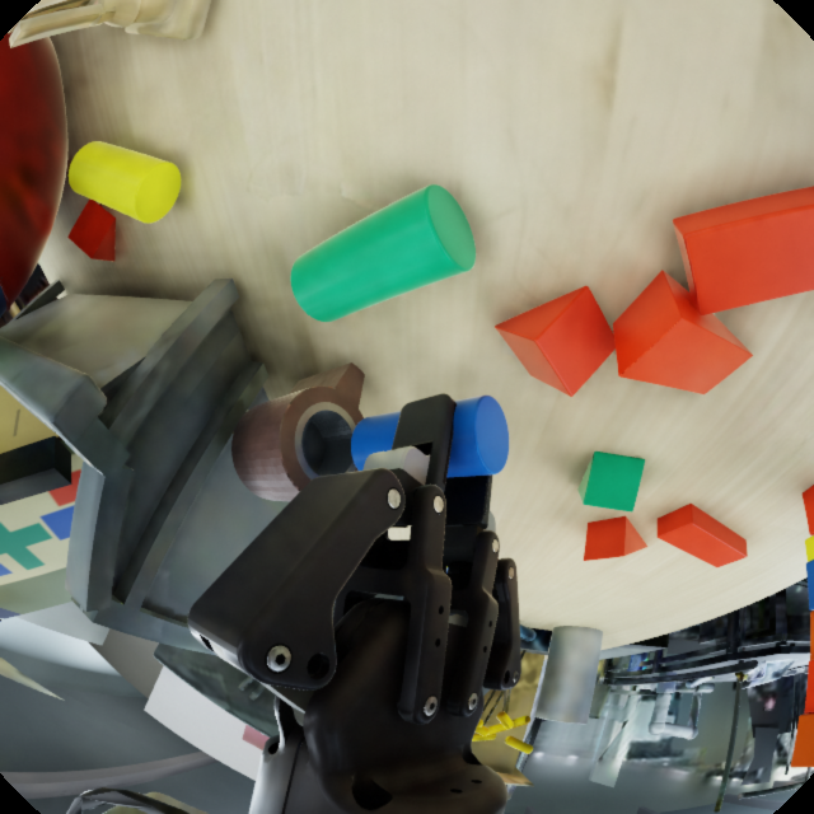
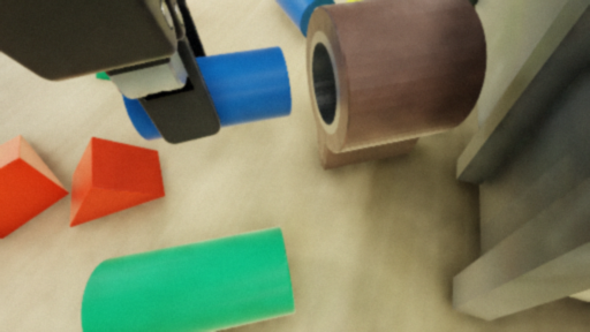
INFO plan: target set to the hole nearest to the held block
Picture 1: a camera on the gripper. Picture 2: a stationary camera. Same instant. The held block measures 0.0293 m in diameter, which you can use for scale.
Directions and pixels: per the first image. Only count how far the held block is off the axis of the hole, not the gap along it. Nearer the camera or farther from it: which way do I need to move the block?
Nearer the camera.
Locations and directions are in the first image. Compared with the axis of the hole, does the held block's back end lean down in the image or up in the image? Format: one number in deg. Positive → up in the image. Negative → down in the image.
0
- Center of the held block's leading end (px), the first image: (373, 448)
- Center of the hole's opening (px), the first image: (329, 444)
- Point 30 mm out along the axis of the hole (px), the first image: (377, 437)
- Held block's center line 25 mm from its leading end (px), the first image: (416, 443)
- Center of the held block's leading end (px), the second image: (284, 82)
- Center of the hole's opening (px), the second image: (323, 85)
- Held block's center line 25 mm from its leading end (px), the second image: (226, 91)
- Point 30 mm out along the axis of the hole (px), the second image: (246, 97)
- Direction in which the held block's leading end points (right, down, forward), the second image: [0.97, -0.19, 0.13]
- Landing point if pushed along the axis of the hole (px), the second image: (312, 77)
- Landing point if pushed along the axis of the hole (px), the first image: (354, 450)
